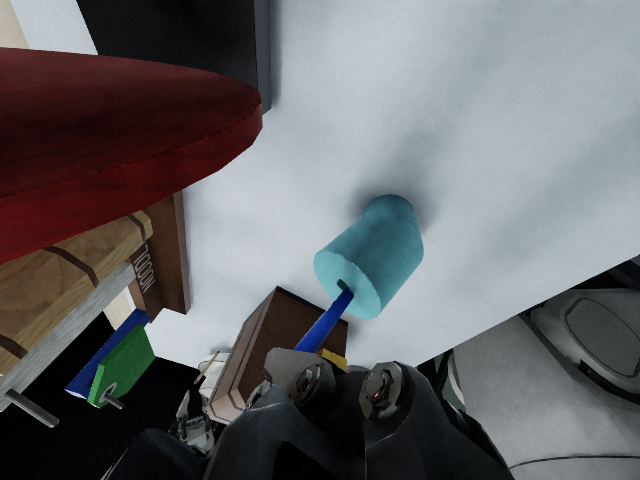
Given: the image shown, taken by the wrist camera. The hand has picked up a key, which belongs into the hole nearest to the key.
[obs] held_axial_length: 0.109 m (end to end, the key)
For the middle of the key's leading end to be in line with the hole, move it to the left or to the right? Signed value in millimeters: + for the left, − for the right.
+5.9
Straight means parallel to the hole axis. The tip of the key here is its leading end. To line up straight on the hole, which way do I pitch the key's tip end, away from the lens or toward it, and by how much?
Toward the lens, 23°
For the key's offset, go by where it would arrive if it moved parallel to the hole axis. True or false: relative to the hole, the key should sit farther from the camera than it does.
True
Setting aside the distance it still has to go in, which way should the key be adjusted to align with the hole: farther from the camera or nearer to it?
Farther
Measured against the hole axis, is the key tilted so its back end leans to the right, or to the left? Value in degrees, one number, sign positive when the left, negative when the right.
-4
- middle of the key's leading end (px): (348, 293)
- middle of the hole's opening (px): (343, 286)
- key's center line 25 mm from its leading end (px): (332, 314)
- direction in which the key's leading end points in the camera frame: [0.49, -0.33, 0.81]
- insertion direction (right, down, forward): [0.68, -0.53, 0.51]
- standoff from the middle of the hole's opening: 2.4 mm
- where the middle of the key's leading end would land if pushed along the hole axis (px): (350, 291)
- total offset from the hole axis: 6.6 mm
